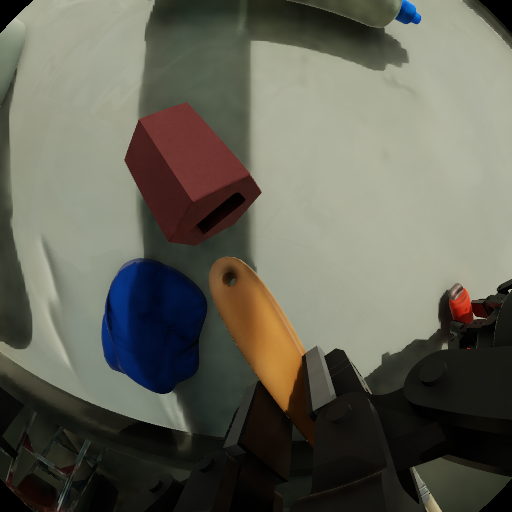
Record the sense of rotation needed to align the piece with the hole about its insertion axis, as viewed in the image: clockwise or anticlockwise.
anticlockwise

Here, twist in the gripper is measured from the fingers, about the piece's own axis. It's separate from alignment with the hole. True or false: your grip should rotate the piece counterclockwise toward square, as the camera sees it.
True

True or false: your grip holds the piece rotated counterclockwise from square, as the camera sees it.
False

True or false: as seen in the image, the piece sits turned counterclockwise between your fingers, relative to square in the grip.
False

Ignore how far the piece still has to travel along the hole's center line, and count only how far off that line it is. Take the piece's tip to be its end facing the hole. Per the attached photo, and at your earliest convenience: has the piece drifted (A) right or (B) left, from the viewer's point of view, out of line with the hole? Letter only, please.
B

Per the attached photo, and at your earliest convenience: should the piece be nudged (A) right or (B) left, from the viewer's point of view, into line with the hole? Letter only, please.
A

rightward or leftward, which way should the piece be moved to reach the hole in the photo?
rightward

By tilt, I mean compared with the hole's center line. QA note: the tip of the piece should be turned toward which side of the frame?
Left

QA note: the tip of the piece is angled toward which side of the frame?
Right

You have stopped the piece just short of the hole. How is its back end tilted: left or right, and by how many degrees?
Left, 3°

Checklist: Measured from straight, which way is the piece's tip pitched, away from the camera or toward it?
The tip is pitched 18° away from the camera.

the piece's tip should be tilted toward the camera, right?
yes
